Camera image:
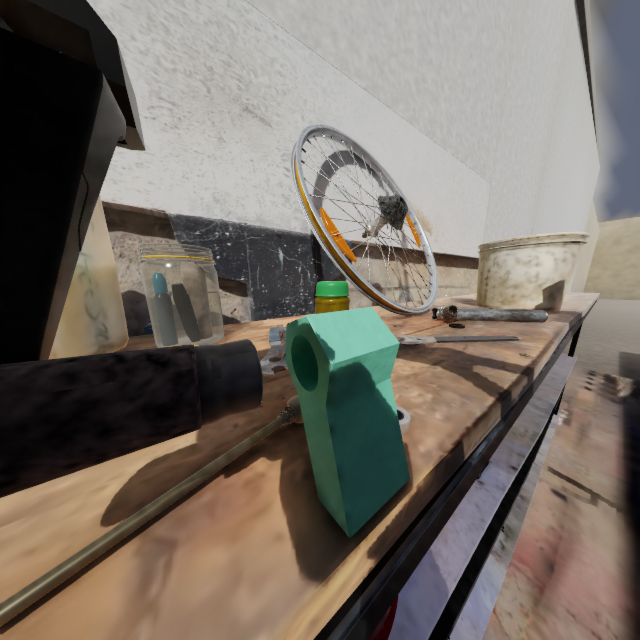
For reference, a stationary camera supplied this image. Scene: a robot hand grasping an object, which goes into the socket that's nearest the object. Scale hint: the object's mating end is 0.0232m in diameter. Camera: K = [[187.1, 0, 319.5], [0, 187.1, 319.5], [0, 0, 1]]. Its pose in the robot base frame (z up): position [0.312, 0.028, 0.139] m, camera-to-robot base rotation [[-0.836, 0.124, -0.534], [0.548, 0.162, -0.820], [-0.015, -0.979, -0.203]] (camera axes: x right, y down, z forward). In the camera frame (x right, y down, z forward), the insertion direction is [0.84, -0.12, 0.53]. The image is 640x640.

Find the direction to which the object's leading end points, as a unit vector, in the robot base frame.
[-1.00, -0.04, -0.06]
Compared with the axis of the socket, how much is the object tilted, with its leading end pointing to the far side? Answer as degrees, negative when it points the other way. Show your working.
Leading end at (253, 372)
30 mm back along its center line: (127, 401)
If it were straight, that would be at (129, 405)
The difference has a component of 3.1 px to the near side
At about 1.5 px/mm, that's 3.1 / 1.5 = 2.1 mm
Its rear end leans asin(2.1 / 30) = 4° that way, so its leading end points to the far side
Answer: 4
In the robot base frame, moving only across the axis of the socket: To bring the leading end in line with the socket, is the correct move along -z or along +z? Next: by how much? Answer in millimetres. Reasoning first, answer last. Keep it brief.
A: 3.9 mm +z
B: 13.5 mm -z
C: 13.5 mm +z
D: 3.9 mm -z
Move toward the bottom of the picture ≈ 1.4 mm, along [0.00, 0.45, -0.89]
Move to the far side ≈ 6.0 mm, along [0.00, -0.89, -0.45]
z: 1.4 × -0.89 + 6.0 × -0.45 = -3.9 mm
Answer: D
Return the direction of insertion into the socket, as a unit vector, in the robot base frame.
[-1.00, 0.00, 0.00]
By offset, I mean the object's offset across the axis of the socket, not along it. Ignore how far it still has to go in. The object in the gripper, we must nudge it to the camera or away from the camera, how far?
Away from the camera, 6.0 mm.
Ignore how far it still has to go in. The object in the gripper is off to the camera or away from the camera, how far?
To the camera, 6.0 mm.
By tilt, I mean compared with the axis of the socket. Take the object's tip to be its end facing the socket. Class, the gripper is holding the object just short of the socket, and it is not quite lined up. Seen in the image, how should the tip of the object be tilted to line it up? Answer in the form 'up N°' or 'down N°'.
up 2°
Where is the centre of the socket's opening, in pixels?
(303, 362)
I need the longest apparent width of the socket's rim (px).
58
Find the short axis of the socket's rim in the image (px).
24
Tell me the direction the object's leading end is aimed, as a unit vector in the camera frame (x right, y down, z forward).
[0.81, -0.07, 0.58]
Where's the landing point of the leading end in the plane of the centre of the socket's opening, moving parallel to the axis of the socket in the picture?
(308, 357)
